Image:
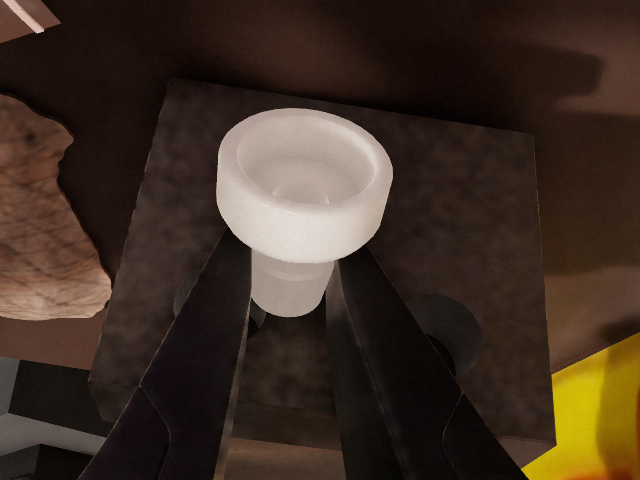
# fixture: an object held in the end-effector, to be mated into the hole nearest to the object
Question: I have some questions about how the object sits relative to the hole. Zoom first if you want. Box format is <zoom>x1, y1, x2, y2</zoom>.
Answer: <zoom>50, 120, 390, 460</zoom>
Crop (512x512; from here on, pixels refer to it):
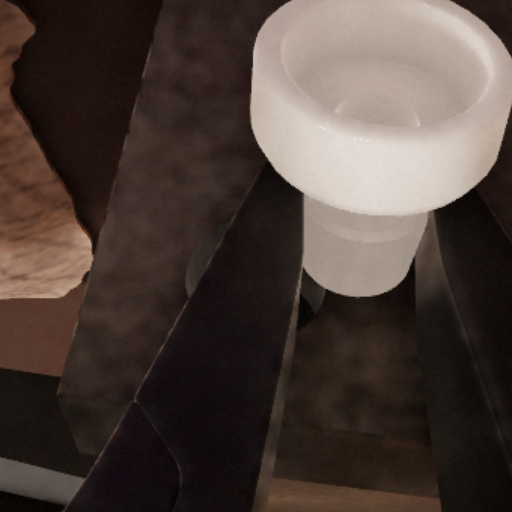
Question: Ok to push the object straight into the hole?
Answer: Not yet. Swing the object's tail end 16° nearer to the camera, pivoting on its leading end. Move the object 10.8 mm to the left and 1.4 mm further from the camera. Then push it straight in.
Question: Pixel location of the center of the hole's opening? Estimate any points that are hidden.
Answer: (257, 277)
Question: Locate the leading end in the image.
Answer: (354, 258)
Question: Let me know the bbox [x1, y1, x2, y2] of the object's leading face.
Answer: [299, 218, 410, 301]
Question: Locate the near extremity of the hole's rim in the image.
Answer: (248, 343)
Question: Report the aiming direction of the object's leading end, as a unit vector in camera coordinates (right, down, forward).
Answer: [-0.14, 0.72, 0.68]
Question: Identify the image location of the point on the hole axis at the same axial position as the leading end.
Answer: (258, 236)
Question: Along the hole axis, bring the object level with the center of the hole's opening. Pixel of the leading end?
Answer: (346, 298)
